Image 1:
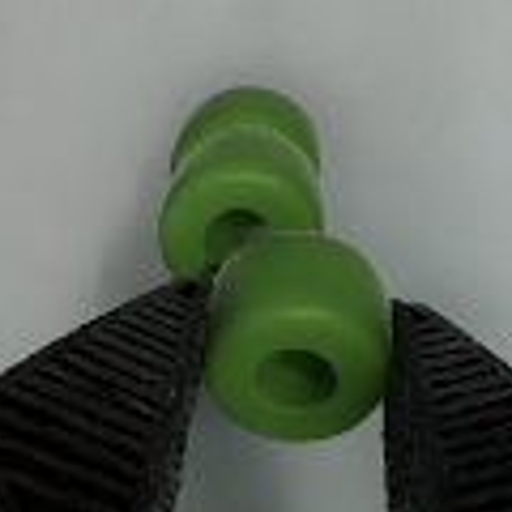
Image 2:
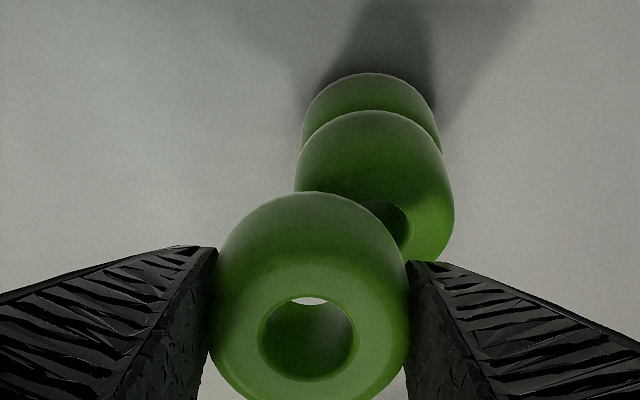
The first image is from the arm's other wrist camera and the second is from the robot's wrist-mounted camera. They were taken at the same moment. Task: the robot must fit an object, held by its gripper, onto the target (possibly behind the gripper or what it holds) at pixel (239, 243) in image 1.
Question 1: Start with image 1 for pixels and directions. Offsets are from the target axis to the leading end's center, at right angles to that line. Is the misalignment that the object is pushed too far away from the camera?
Yes
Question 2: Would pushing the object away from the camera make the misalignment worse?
Yes
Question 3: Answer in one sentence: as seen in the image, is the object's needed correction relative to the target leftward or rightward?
Its needed correction is leftward.
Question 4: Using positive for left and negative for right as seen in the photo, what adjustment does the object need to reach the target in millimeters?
+10.7 mm
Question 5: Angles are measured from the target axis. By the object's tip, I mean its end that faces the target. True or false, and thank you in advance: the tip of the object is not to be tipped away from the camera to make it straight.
False
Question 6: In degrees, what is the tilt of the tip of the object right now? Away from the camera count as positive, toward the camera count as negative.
-13°
